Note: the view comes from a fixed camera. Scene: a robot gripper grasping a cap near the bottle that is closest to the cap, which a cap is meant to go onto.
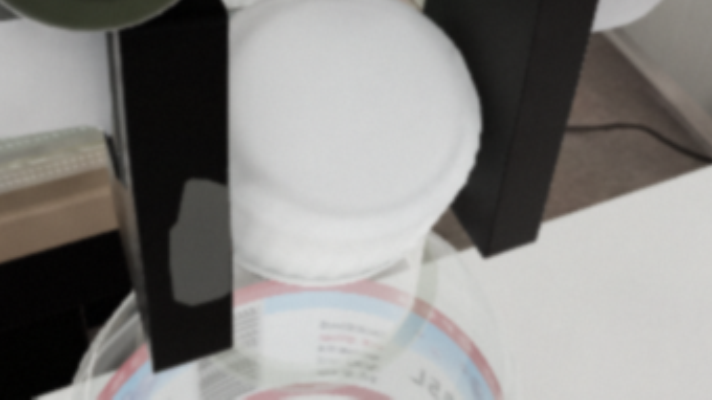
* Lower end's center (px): [322, 155]
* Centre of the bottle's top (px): [317, 273]
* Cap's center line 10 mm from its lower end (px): [338, 117]
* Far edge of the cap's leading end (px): [336, 43]
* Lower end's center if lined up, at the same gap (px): [325, 151]
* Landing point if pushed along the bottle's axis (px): [314, 277]

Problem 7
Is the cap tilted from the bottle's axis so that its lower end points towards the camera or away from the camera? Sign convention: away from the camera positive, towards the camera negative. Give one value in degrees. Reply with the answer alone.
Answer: 23

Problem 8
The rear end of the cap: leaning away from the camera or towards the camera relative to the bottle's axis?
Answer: Towards

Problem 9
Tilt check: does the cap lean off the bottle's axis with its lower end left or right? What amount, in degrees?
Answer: 8° left

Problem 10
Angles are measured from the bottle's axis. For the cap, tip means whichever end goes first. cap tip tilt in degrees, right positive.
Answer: -8
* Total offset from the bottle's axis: 0.6 mm
